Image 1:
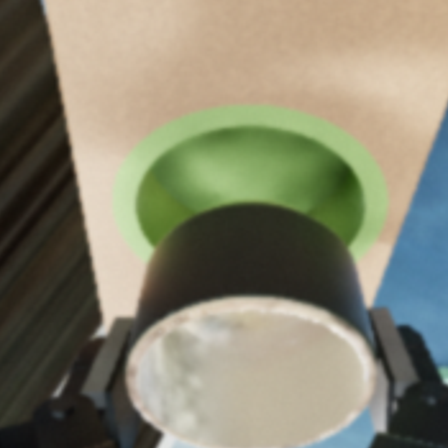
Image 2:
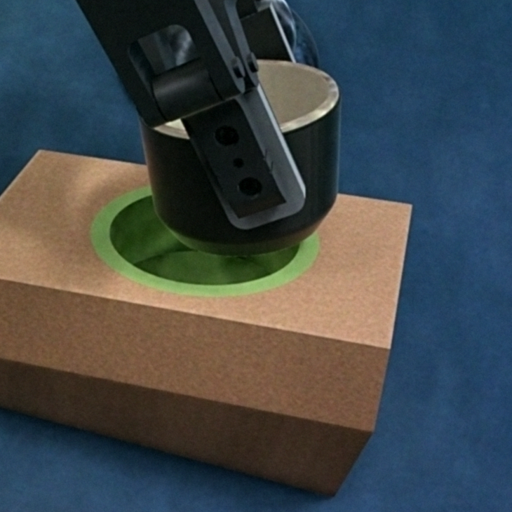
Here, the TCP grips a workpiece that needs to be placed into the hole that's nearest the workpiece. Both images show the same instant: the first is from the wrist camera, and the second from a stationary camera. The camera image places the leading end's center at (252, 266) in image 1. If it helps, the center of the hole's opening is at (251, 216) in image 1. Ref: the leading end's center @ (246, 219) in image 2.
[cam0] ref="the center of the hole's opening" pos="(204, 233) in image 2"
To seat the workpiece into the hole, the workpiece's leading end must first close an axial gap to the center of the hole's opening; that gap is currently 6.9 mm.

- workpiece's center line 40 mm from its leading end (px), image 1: (252, 383)
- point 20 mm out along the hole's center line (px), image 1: (251, 275)
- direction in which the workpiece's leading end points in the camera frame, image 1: [-0.03, -0.70, 0.71]
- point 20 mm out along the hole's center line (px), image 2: (208, 177)
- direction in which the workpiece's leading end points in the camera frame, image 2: [0.13, 0.83, 0.54]
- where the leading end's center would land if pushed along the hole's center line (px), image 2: (244, 238)
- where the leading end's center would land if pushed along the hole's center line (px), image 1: (252, 247)
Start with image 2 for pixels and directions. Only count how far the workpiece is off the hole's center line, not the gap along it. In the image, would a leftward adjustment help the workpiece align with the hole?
Yes
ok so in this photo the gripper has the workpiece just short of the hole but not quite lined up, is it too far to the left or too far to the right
too far to the right
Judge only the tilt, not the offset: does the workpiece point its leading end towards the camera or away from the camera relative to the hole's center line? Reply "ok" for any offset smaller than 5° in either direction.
ok
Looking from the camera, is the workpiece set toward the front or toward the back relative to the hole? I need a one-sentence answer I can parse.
It is set toward the front.
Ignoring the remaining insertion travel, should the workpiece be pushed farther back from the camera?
Yes.
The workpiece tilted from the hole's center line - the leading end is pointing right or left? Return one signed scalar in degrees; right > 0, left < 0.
8
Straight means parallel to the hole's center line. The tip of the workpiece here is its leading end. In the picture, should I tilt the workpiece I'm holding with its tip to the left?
Yes
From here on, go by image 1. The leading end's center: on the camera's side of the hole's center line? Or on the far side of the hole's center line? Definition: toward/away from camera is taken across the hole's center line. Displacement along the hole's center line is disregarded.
far side
